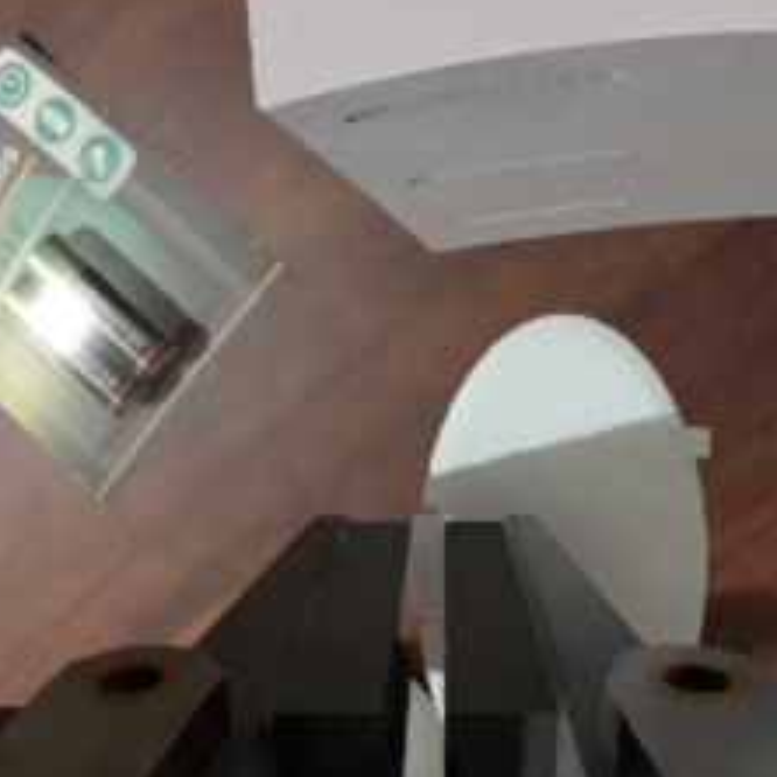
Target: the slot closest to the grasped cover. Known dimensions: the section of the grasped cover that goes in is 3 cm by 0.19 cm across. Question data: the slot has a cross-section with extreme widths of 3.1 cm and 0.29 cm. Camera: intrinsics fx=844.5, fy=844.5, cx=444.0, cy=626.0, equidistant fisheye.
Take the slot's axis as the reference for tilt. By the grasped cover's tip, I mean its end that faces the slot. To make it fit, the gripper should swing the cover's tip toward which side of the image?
Left
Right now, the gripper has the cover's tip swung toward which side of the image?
Right
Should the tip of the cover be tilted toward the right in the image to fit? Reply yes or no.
no
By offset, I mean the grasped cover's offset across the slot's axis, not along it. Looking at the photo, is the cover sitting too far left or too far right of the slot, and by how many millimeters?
Too far right, 4.2 mm
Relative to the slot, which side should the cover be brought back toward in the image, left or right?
Left
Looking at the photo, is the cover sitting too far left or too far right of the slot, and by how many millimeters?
Too far right, 4.2 mm
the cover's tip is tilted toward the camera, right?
no
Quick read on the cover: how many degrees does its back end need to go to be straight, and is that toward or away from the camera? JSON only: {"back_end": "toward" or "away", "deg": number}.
{"back_end": "away", "deg": 7.6}
